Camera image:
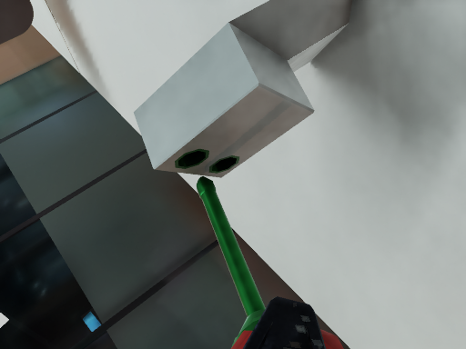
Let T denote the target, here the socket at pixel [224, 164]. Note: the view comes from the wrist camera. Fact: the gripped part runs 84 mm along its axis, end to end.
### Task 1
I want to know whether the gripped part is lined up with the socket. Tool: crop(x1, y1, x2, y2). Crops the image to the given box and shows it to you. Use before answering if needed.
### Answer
crop(140, 130, 270, 260)
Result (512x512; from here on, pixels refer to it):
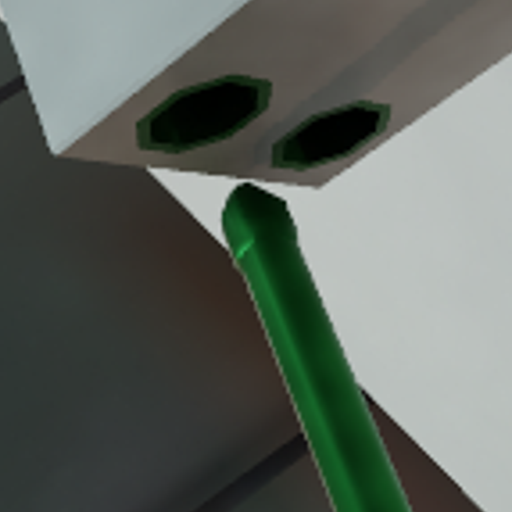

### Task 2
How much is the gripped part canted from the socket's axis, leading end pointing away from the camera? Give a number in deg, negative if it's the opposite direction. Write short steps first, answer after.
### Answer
If it were straight, the gripped part would be seen about 68° from end-on
It's seen about 46° from end-on
Its back end leans 68 - 46 = 22° towards the camera, so its leading end points away from the camera
Answer: +22

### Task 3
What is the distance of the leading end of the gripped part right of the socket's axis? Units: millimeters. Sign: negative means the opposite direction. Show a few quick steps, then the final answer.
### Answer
Leading end at (243, 191), socket at (331, 136)
Gap along the axis ≈ 1.9 mm
Pushed straight in, it lands at (236, 174)
Its miss has a component of 101.9 px left
Scale that way ≈ 10.87 px/mm
Offset = 101.9 / 10.87 = 9.4 mm
Answer: -9.4

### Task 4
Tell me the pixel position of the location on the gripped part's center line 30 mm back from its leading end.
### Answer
(346, 446)

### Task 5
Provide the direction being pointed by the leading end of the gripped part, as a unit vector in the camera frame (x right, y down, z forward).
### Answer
[-0.32, -0.66, 0.68]

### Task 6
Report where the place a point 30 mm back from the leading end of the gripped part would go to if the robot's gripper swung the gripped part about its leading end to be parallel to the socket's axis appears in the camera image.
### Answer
(365, 496)
